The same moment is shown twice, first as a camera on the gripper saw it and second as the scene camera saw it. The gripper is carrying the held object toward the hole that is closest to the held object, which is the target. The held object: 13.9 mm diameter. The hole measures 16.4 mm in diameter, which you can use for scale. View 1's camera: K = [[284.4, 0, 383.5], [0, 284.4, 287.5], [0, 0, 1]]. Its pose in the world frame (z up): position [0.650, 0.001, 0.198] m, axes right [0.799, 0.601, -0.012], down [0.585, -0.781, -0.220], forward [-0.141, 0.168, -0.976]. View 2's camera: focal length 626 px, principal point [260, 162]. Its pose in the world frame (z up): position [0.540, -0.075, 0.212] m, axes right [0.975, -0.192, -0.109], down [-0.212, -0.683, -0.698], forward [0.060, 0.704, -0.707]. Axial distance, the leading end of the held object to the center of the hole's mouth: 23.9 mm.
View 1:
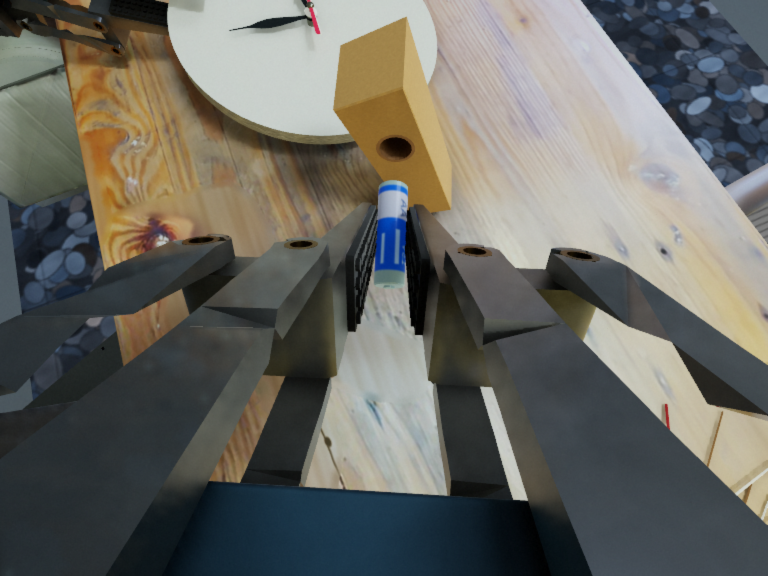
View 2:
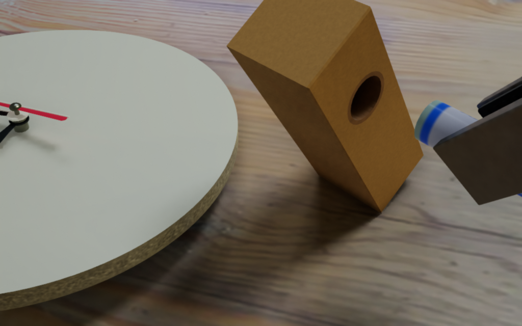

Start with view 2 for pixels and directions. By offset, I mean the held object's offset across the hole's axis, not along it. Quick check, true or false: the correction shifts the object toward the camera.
False
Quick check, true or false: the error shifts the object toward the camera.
True
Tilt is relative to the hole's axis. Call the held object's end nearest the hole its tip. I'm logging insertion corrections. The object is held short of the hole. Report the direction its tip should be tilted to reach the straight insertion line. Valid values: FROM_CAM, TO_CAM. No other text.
FROM_CAM
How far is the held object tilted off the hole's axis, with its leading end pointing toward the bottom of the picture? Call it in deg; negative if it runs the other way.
-2
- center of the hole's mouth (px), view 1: [395, 149]
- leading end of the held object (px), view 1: [393, 187]
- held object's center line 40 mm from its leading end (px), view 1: [389, 268]
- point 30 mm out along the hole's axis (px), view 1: [392, 202]
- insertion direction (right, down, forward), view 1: [0.06, -0.97, 0.22]
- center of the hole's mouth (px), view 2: [366, 98]
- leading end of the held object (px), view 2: [426, 119]
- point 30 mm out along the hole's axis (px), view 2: [441, 135]
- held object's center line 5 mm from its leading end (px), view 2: [439, 126]
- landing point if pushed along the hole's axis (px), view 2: [366, 90]
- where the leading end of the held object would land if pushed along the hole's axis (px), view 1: [395, 144]
